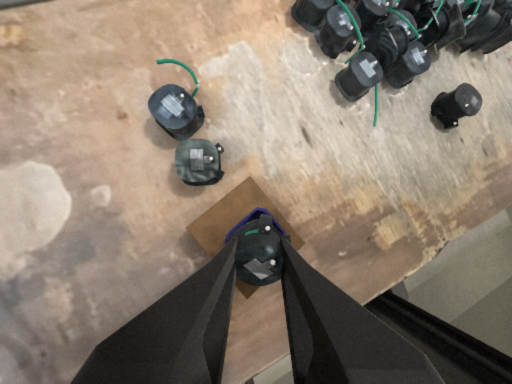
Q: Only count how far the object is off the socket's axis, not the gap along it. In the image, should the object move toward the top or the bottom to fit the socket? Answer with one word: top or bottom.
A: bottom

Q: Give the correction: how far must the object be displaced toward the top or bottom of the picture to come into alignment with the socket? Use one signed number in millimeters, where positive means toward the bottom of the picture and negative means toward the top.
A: +2.9 mm

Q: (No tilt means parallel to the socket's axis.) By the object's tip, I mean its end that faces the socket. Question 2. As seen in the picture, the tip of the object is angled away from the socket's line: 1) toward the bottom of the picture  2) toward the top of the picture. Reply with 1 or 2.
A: 2

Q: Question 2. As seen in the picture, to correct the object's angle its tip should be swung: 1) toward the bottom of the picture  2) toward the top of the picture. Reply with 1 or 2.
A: 1

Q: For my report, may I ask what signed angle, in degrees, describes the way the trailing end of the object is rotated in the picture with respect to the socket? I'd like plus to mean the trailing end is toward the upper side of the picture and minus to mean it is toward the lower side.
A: -34.0°

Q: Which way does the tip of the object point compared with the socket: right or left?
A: Right

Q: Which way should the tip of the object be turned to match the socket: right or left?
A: Left

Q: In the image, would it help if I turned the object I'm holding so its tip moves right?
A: No
